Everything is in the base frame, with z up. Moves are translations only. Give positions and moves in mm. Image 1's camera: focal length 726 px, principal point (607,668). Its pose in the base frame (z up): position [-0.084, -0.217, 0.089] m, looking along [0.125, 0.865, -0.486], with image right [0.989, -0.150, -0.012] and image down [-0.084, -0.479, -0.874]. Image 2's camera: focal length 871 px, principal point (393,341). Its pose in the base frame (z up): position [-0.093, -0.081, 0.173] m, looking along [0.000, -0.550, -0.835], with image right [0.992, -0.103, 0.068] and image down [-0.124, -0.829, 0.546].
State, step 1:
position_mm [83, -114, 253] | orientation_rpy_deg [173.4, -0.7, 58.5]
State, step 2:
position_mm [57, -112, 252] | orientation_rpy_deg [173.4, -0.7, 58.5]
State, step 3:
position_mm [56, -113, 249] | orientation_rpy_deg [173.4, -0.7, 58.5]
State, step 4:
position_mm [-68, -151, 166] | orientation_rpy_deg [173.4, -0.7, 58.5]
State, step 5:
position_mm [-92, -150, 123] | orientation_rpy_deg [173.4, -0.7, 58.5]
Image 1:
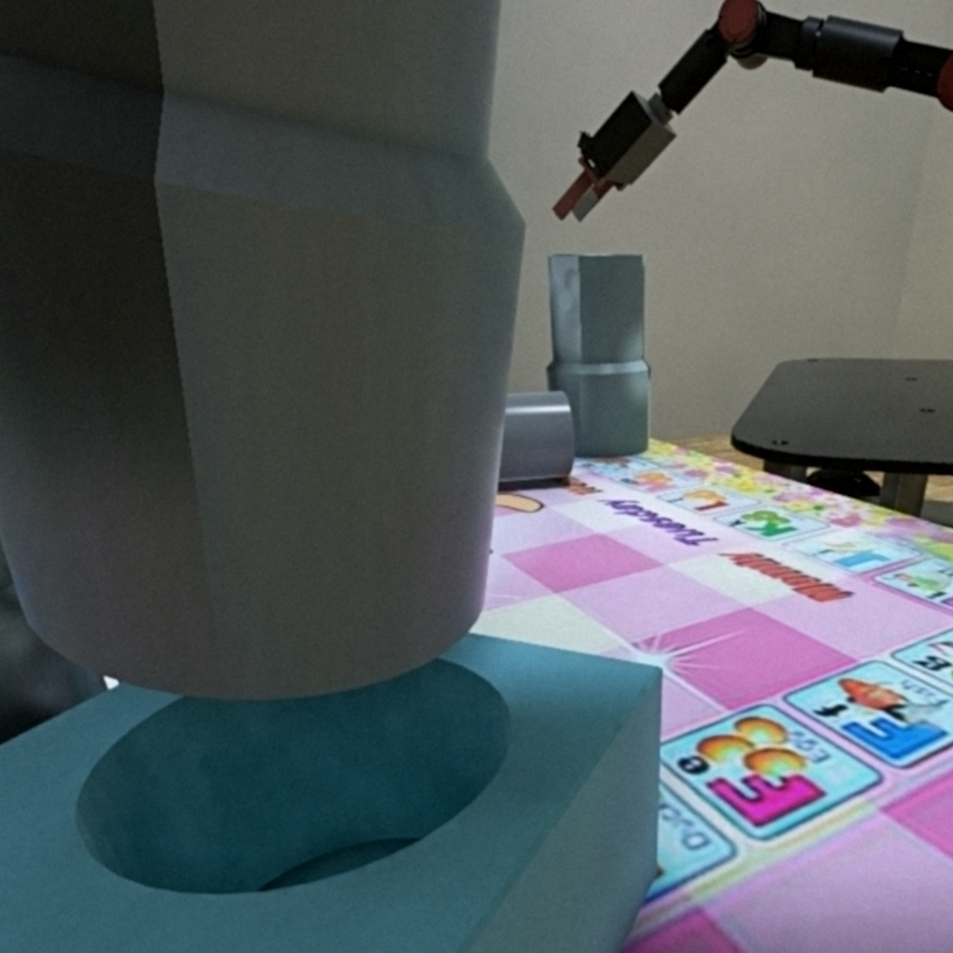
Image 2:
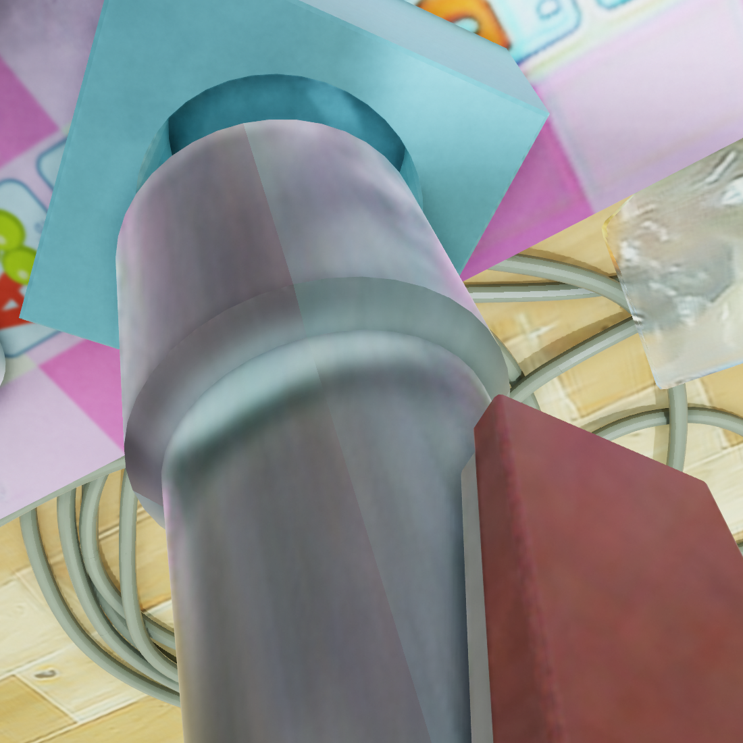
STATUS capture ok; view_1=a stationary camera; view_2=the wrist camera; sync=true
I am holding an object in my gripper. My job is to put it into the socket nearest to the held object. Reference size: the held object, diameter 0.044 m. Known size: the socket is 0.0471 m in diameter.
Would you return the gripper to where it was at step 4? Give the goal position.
[-68, -151, 166]
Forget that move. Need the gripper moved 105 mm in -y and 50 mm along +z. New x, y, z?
[-92, -255, 173]
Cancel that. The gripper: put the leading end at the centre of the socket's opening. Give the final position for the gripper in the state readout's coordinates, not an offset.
[-92, -152, 102]
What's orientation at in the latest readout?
[173.4, -0.7, 58.5]
